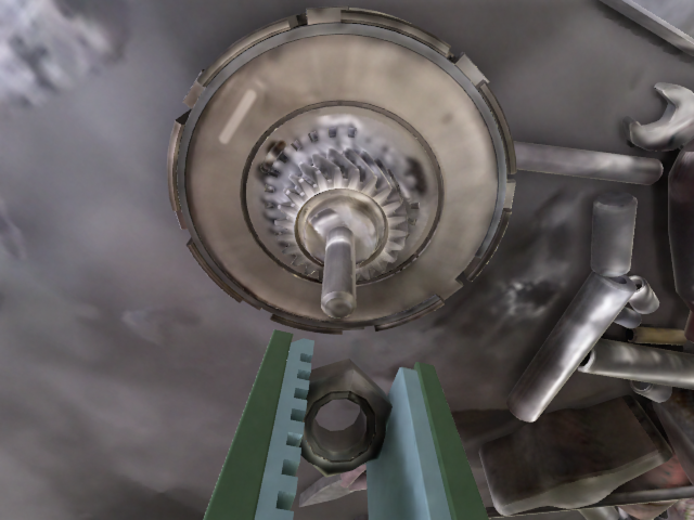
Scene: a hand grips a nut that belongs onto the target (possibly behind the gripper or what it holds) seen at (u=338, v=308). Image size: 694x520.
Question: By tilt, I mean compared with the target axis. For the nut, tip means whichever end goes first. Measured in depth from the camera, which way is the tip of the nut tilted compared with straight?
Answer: Away from the camera

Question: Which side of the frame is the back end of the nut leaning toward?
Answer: Right

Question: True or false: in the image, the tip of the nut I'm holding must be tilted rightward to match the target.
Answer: True
